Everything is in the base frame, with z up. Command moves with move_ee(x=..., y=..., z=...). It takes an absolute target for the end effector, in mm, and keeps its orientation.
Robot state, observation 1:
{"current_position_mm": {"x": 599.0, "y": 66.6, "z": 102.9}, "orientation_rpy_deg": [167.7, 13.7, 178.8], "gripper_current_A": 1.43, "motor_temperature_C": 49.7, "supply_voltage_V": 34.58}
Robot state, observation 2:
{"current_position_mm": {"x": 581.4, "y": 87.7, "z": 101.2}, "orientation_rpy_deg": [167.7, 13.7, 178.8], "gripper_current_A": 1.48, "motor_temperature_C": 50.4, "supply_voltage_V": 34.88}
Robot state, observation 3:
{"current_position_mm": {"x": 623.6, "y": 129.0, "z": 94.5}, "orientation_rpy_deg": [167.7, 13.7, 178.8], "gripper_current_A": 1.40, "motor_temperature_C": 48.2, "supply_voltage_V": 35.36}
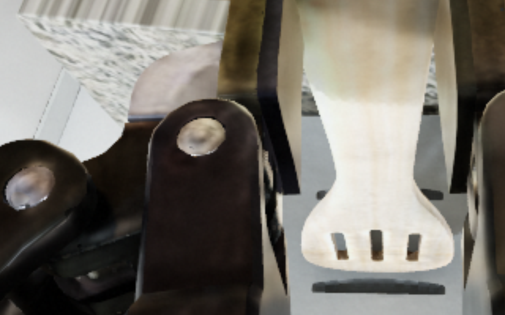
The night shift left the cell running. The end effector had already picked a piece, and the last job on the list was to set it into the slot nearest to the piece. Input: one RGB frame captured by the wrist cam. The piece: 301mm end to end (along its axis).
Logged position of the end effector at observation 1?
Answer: {"x": 599.0, "y": 66.6, "z": 102.9}
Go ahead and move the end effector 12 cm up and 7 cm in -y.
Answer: move_ee(x=623.6, y=59.0, z=214.5)
